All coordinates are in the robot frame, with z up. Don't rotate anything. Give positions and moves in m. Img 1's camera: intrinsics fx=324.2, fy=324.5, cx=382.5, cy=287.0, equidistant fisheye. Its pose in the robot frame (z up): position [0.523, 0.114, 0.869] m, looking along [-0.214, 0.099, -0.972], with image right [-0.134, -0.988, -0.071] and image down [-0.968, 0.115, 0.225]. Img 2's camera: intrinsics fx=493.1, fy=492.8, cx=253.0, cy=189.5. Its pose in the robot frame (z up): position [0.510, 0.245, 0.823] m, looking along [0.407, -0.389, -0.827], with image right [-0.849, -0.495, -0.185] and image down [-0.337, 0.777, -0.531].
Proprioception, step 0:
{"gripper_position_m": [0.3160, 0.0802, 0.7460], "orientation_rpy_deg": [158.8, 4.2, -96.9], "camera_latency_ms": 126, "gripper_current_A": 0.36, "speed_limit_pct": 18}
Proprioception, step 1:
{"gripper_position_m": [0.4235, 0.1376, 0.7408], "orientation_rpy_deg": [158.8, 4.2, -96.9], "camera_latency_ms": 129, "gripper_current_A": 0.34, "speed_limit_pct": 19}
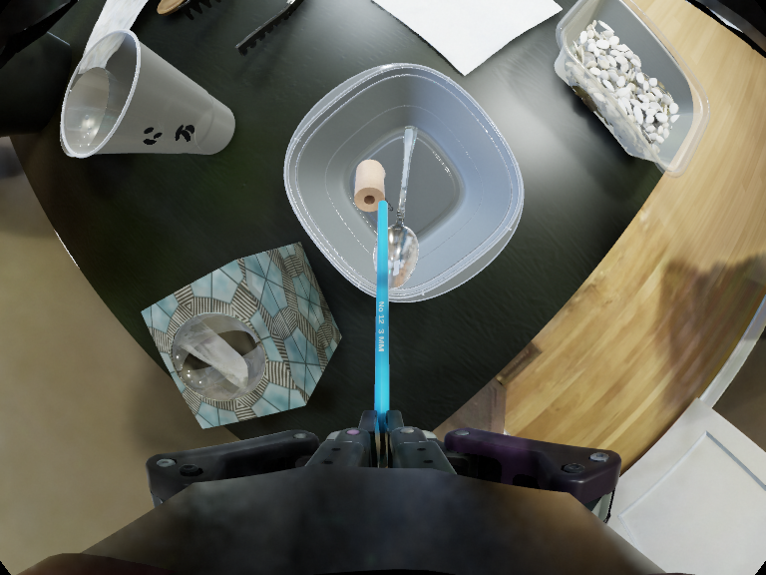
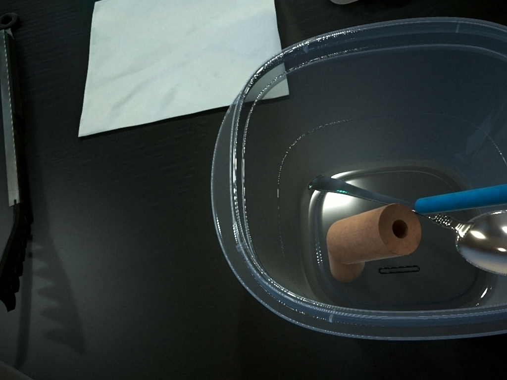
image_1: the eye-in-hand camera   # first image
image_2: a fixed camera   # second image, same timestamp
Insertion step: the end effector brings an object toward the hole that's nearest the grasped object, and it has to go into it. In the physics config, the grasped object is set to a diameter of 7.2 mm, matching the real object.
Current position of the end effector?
[0.4235, 0.1376, 0.7408]
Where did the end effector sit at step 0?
[0.3160, 0.0802, 0.7460]
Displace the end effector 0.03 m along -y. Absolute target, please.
[0.4235, 0.1076, 0.7408]
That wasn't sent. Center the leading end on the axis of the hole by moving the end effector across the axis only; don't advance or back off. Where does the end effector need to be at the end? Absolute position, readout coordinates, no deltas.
[0.4231, 0.1478, 0.7405]
